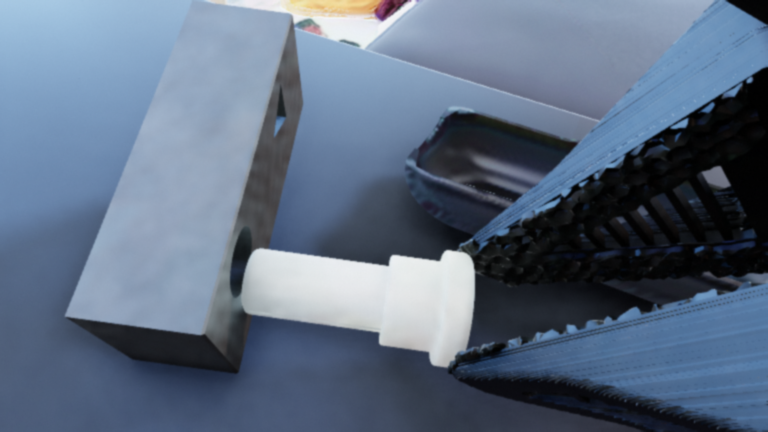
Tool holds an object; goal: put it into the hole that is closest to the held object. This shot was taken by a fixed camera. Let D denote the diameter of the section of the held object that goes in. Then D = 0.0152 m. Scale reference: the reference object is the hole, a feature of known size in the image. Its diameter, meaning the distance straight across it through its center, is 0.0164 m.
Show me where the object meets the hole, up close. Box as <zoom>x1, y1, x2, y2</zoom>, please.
<zoom>150, 112, 470, 432</zoom>
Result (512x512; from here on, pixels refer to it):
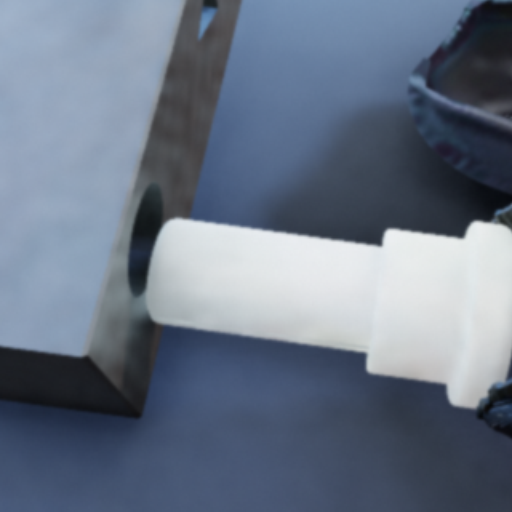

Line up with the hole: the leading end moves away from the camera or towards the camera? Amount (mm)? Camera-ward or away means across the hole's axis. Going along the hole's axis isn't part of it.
towards, 4 mm

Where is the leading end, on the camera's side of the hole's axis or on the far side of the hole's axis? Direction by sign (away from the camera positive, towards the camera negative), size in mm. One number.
4
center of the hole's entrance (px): (146, 239)
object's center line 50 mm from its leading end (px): (498, 316)
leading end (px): (159, 269)
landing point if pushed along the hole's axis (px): (148, 267)
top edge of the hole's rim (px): (156, 181)
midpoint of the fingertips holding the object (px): (507, 329)
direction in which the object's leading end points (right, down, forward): [-0.99, -0.14, 0.00]
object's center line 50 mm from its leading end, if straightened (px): (499, 315)

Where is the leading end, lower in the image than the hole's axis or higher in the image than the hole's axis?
lower

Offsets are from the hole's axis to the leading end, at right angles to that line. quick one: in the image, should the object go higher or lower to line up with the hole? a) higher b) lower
a
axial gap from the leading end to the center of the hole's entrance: 2 mm
